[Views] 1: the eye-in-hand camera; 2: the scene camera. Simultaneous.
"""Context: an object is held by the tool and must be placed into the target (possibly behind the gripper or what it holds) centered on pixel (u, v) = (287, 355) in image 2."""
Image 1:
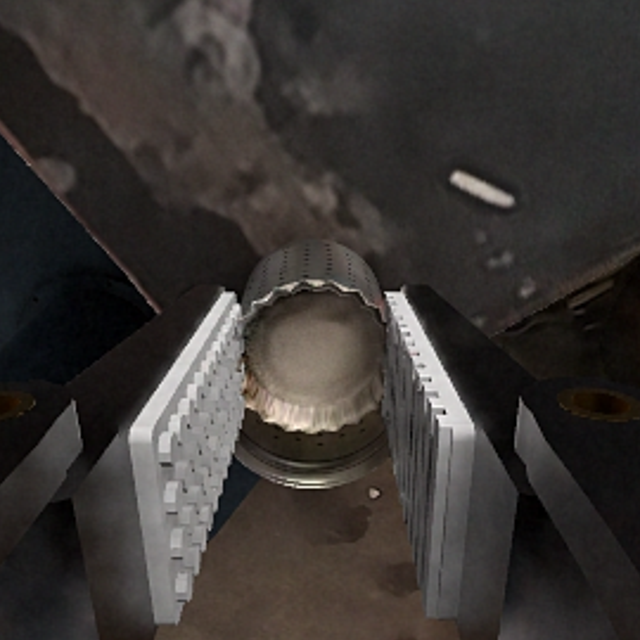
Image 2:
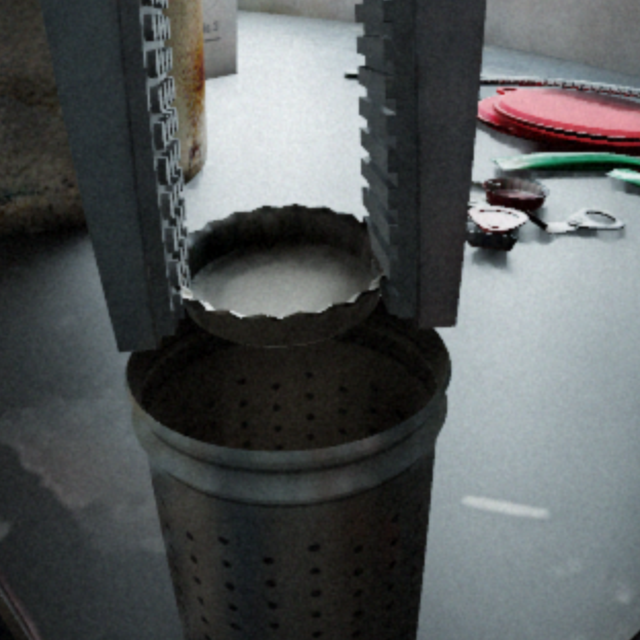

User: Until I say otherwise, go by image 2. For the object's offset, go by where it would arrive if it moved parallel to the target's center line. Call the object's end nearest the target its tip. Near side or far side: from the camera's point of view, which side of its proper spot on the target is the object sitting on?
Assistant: Far side

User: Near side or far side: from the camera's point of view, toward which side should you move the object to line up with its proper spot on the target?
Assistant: Near side

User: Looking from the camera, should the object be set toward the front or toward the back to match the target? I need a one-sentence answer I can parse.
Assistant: It should be set toward the front.

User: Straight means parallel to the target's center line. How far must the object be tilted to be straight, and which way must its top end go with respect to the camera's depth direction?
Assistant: 5 degrees, top end away from the camera

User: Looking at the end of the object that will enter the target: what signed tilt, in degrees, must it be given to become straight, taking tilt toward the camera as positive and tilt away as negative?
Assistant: 5°

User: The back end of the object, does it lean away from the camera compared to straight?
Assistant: No
